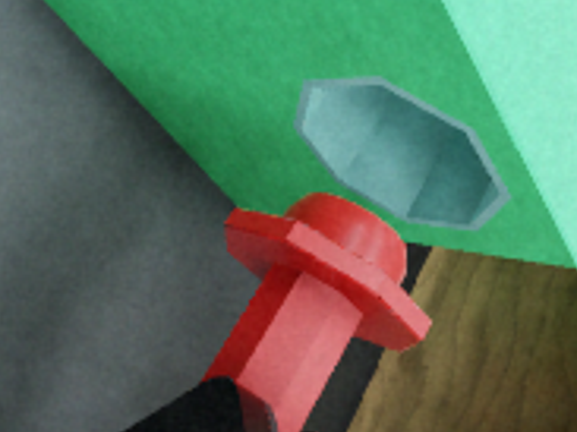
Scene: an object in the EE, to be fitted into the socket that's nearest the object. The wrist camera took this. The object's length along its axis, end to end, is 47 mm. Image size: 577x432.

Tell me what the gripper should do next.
Swing the object's tail end 4 deg nearer to the camera, pivoting on its leading end. Shift the object 0.003 m further from the camera. Then guide it straight in.

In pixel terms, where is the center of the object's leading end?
[355, 225]

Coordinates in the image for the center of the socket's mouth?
[394, 159]

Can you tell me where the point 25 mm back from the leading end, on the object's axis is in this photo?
[258, 392]

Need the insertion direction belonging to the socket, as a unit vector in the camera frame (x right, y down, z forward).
[0.48, -0.78, 0.40]

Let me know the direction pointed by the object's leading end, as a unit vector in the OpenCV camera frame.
[0.49, -0.80, 0.34]

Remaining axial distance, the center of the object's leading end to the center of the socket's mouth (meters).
0.013 m

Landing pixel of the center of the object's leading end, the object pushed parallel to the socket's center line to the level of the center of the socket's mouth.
[398, 150]
